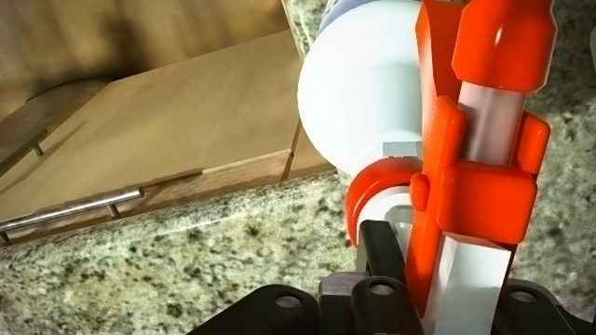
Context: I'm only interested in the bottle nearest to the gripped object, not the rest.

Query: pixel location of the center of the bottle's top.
(399, 192)
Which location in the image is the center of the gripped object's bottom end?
(396, 205)
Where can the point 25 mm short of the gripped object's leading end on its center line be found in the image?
(407, 239)
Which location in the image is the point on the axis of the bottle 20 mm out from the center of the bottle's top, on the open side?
(401, 224)
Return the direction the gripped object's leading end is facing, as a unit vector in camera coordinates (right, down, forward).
[0.02, -0.33, 0.94]
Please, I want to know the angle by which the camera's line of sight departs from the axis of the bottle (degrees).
29 degrees
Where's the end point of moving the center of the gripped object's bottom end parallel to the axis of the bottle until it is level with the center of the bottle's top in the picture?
(396, 201)
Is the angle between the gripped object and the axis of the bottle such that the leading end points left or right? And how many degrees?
Left, 6 degrees
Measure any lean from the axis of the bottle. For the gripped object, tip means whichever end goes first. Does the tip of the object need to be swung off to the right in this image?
Yes.
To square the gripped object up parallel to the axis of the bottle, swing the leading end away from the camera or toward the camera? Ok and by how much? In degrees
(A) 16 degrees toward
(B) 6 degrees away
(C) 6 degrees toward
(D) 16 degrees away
C
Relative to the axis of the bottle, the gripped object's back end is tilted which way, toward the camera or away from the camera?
Toward
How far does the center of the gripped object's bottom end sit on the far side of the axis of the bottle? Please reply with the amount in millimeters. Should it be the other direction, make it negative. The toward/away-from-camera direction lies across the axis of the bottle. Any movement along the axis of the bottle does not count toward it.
3.3
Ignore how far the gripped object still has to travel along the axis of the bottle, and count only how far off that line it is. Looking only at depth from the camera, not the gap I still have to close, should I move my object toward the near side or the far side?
Toward the near side.
